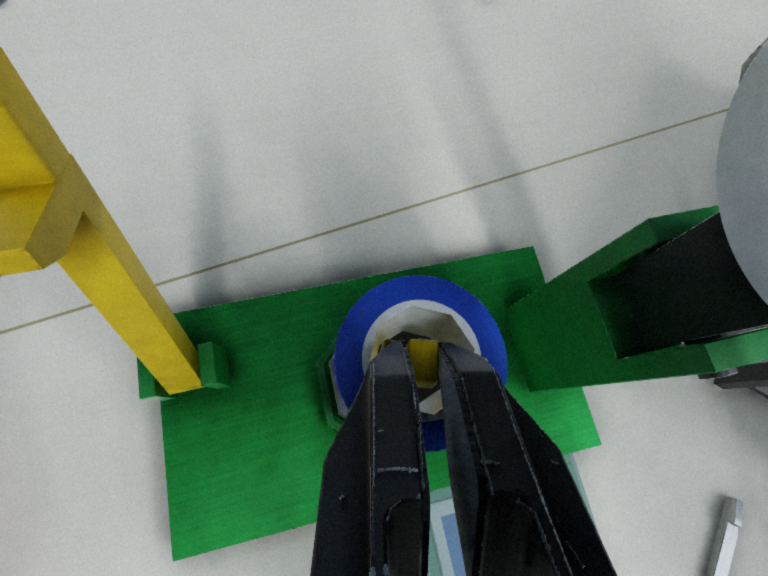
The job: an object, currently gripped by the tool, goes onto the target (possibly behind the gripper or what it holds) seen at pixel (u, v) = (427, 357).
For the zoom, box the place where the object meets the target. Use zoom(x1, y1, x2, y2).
zoom(340, 290, 470, 420)
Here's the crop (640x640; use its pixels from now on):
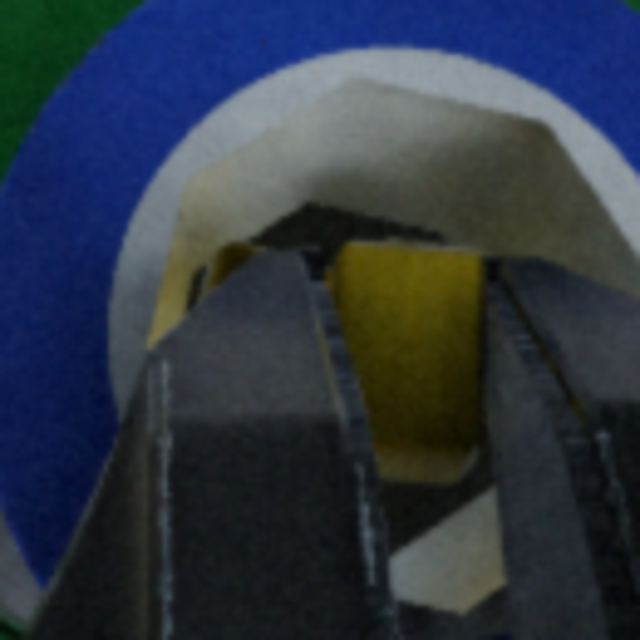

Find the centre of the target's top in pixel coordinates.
[433, 332]

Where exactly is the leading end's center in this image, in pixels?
[398, 382]

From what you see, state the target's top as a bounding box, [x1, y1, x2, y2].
[355, 230, 508, 437]

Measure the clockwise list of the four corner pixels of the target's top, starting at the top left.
[375, 230], [508, 250], [491, 437], [355, 417]

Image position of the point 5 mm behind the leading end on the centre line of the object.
[404, 357]

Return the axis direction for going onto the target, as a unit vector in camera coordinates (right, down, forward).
[-0.09, 0.29, 0.95]

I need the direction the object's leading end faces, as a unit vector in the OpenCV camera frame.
[0.02, 0.43, 0.90]

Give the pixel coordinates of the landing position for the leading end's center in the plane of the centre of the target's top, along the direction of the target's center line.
[371, 397]

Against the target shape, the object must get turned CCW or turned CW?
CW

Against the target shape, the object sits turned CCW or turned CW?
CCW

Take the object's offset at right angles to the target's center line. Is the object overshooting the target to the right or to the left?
left

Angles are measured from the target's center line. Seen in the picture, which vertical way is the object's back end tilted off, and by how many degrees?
Up, 9°

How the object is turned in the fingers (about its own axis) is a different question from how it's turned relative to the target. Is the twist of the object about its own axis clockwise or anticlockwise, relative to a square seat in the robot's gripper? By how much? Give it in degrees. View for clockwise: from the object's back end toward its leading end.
6° clockwise

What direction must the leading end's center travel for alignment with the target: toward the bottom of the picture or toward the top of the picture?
up

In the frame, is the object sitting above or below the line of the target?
Below

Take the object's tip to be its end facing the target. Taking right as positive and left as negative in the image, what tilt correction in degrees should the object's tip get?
-6°

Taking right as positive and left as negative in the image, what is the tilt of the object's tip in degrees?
6°

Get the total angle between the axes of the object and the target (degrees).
11

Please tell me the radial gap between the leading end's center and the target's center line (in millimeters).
5.3
